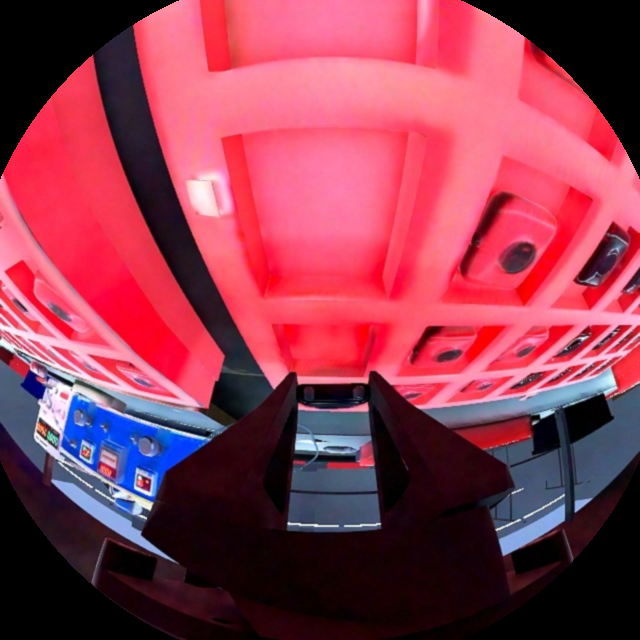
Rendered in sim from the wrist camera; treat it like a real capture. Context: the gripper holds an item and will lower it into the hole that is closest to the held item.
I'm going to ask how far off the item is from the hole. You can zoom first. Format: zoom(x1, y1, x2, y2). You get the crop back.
zoom(200, 230, 440, 470)
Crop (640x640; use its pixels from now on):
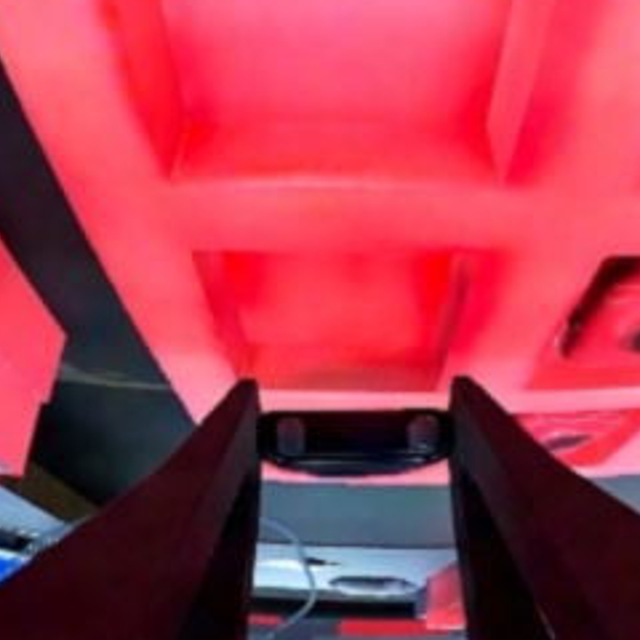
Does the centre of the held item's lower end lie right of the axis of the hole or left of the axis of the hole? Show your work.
Leading end at (353, 422), hole at (335, 335)
Gap along the axis ≈ 17.7 mm
Pushed straight in, it lands at (355, 340)
Its miss has a component of 19.9 px right
Scale that way ≈ 4.93 px/mm
Offset = 19.9 / 4.93 = 4.0 mm
Answer: right
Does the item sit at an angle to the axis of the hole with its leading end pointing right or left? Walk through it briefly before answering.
Leading end at (353, 422)
10 mm back along its center line: (354, 473)
If it were straight, that would be at (352, 471)
The difference has a component of 2.1 px right
At about 5.33 px/mm, that's 2.1 / 5.33 = 0.4 mm
Its rear end leans asin(0.4 / 10) = 2° that way, so its leading end points left
Answer: left
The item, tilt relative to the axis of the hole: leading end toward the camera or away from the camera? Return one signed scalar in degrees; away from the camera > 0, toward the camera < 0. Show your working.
Leading end at (353, 422)
10 mm back along its center line: (354, 473)
If it were straight, that would be at (352, 471)
The difference has a component of 3.0 px away from the camera
At about 1.33 px/mm, that's 3.0 / 1.33 = 2.3 mm
Its rear end leans asin(2.3 / 10) = 13° that way, so its leading end points toward the camera
Answer: -13
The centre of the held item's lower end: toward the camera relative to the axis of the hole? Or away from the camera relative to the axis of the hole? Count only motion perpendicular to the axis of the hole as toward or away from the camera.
away
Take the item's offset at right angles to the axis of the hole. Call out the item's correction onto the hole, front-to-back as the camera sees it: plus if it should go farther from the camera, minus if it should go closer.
-2.2 mm
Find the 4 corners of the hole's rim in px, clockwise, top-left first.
(186, 247), (481, 252), (436, 392), (238, 387)
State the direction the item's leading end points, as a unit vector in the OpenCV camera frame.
[0.00, -0.92, 0.38]
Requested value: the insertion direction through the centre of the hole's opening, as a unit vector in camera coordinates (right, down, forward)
[0.04, -0.81, 0.58]
